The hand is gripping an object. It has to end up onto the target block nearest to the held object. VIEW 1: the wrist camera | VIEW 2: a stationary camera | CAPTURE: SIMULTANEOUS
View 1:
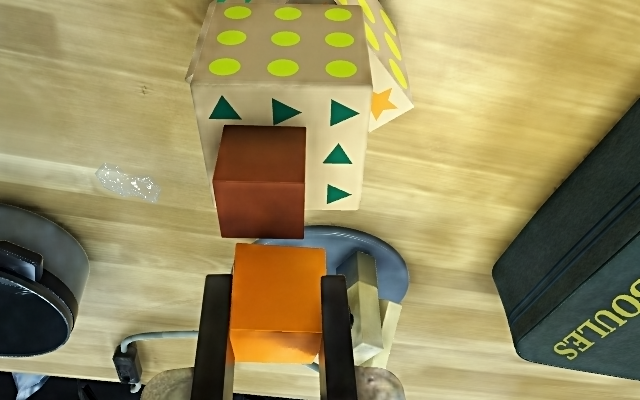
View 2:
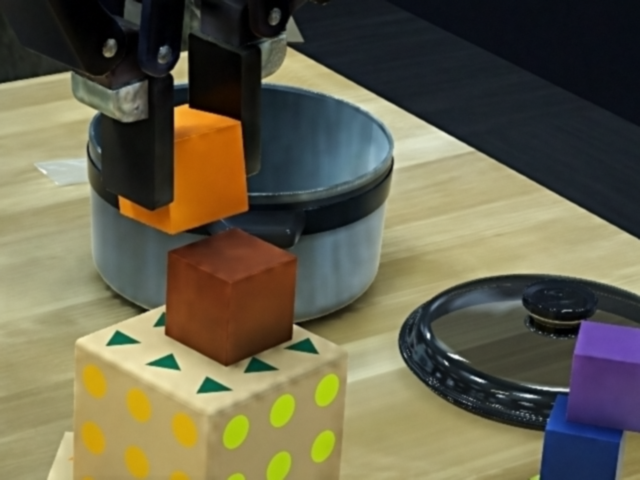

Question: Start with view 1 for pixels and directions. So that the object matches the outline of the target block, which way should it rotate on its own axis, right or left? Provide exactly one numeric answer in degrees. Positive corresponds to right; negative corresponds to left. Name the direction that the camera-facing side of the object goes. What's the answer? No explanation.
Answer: -8

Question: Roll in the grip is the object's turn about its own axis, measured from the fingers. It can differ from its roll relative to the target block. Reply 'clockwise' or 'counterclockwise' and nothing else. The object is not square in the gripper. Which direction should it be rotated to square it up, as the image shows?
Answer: counterclockwise

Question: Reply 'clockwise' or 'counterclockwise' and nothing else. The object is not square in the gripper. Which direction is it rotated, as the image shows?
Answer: clockwise

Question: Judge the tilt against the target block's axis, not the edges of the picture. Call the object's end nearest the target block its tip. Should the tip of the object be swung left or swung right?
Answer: It should be swung right.

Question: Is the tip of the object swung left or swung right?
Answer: It's swung left.

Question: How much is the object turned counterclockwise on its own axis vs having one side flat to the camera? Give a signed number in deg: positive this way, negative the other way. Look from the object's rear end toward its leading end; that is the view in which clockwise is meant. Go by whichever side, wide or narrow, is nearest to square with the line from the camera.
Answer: -6

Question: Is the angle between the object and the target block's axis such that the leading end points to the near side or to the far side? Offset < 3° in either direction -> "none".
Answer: near side

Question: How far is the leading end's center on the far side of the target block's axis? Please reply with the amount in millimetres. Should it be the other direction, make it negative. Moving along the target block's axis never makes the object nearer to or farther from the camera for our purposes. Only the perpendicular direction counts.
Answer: 14
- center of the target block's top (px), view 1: (260, 212)
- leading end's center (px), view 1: (276, 265)
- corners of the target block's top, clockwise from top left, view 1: (211, 181), (305, 183), (304, 240), (220, 238)
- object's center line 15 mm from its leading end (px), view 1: (275, 312)
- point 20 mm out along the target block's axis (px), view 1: (254, 268)
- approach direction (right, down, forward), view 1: [0.00, -0.72, 0.69]
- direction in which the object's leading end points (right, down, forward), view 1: [-0.03, -0.82, 0.58]
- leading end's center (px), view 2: (184, 212)
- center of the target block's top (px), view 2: (232, 253)
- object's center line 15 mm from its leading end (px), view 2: (179, 159)
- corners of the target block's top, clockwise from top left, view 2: (166, 250), (234, 226), (299, 255), (230, 282)
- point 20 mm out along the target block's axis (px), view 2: (236, 185)
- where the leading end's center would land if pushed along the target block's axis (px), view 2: (183, 240)
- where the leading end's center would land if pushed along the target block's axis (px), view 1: (277, 244)

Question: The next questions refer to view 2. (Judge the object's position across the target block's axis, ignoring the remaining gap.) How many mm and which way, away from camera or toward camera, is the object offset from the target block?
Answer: 7 mm away from the camera.

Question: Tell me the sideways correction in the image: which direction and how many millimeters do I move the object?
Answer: Right, 14 mm

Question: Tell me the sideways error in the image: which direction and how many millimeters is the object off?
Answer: Left, 14 mm
